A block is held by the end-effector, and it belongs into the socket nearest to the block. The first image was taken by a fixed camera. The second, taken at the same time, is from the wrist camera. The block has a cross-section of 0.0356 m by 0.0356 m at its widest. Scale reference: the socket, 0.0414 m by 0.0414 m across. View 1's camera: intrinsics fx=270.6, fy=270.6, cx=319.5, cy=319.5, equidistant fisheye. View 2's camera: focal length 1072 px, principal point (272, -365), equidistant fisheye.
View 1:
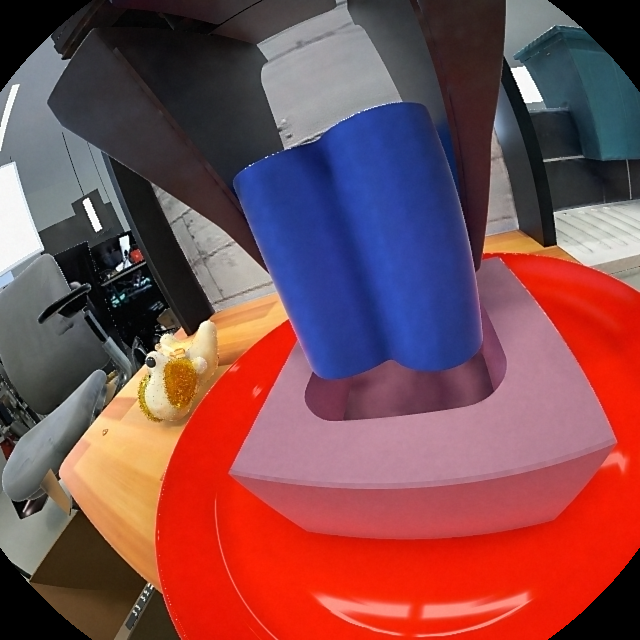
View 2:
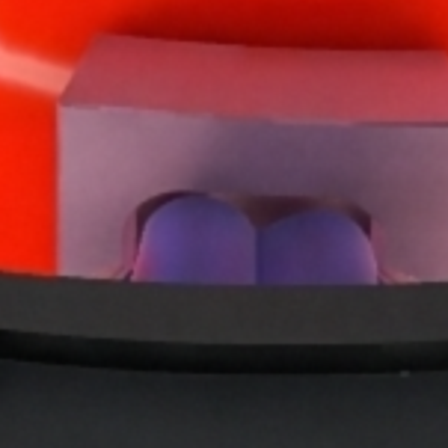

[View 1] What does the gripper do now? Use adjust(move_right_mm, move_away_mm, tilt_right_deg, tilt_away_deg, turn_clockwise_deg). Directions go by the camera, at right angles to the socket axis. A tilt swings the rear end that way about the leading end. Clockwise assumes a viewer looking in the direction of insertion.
adjust(-0.2, -2.1, -2, -6, -5)
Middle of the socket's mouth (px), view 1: (401, 341)
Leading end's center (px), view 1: (397, 326)
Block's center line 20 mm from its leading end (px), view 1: (372, 239)
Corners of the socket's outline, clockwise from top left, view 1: (336, 312), (471, 281), (520, 395), (291, 422)
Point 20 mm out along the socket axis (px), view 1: (374, 258)
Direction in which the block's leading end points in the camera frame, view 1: [0.35, 0.87, 0.35]
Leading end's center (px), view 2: (249, 302)
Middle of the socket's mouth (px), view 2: (250, 304)
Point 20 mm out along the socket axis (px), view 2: (247, 372)
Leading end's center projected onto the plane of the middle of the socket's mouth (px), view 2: (249, 293)
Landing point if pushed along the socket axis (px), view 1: (400, 335)
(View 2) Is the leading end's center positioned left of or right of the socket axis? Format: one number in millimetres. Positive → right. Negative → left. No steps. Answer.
-0.1
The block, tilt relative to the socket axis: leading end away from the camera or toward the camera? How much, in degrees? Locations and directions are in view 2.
Away, 6 degrees
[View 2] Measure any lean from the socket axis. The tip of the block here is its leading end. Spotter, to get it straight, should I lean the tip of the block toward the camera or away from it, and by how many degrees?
Toward the camera, 6°
